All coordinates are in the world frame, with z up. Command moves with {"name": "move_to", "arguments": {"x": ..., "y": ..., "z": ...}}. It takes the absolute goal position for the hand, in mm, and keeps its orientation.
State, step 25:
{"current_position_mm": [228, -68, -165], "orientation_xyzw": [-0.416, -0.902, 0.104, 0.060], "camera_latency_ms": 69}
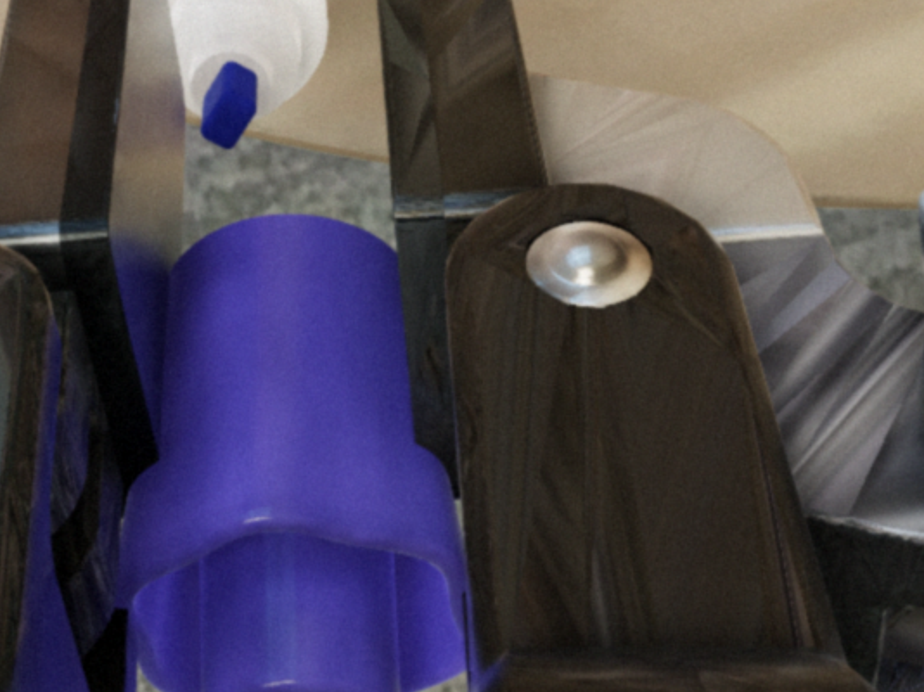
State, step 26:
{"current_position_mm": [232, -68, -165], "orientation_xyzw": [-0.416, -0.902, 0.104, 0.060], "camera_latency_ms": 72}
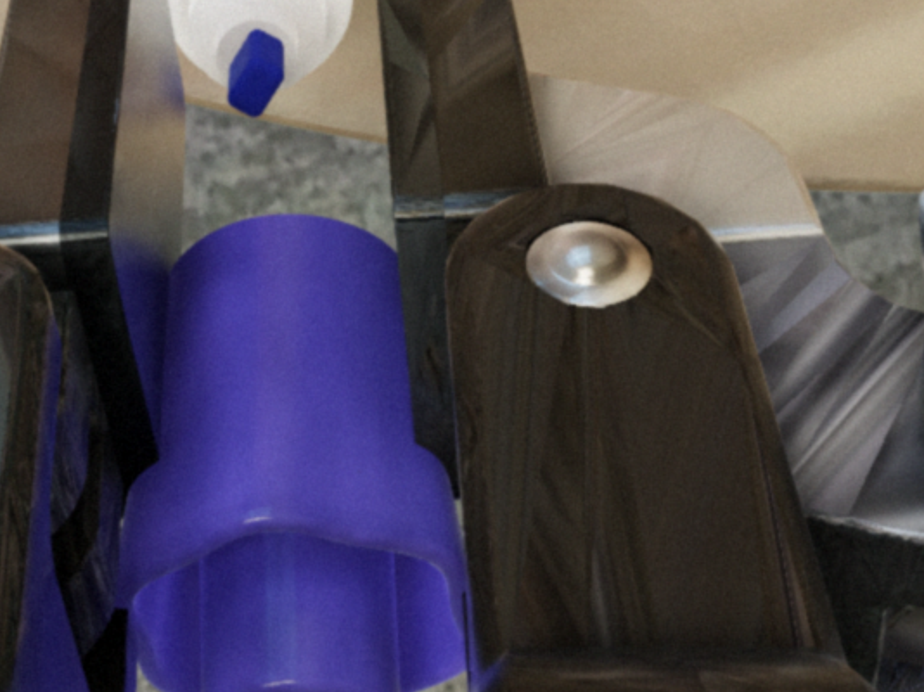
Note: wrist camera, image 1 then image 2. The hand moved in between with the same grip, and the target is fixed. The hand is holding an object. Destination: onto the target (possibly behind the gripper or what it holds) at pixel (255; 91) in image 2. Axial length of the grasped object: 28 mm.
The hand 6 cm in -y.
{"name": "move_to", "arguments": {"x": 232, "y": -128, "z": -165}}
